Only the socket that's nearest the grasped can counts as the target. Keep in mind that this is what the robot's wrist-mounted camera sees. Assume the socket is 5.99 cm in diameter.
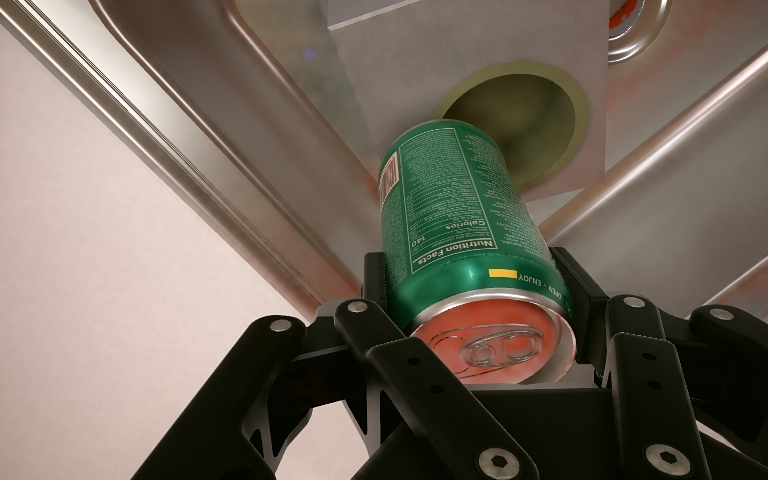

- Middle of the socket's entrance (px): (504, 137)
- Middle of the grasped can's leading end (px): (439, 172)
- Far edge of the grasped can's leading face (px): (454, 217)
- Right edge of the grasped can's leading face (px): (497, 154)
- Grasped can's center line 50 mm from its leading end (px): (456, 243)
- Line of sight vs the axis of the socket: 39°
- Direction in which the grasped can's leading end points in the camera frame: [-0.04, -0.62, 0.79]
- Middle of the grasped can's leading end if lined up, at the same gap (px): (508, 148)
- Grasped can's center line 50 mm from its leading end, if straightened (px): (457, 259)
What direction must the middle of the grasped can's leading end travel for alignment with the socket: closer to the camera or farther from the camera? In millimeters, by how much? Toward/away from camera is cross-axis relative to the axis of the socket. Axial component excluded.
Closer, 2.1 mm
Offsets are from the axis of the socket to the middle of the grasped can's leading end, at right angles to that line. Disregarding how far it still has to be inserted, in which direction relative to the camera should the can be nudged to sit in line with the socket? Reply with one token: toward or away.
toward
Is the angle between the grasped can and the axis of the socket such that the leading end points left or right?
Left
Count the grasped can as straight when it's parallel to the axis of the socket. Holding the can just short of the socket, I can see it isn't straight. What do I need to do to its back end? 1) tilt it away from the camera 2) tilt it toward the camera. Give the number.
1
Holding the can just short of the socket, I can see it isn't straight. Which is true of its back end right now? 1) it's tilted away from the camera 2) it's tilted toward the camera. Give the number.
2
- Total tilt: 9°
